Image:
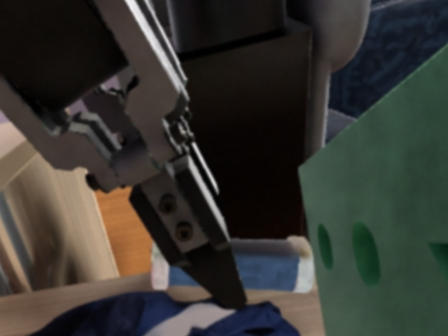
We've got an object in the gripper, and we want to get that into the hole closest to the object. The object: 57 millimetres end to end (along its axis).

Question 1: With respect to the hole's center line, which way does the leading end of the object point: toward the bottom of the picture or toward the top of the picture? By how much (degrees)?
Down, 6 degrees
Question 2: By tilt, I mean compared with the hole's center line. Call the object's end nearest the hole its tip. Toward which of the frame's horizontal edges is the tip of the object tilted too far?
Toward the bottom edge
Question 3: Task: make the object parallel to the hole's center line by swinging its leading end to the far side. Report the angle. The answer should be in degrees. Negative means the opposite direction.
-5
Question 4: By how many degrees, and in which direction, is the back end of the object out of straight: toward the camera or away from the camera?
5°, toward the camera
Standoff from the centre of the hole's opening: 19.2 mm
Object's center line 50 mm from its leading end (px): (170,262)
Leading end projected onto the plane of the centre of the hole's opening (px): (364,258)
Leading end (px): (306,264)
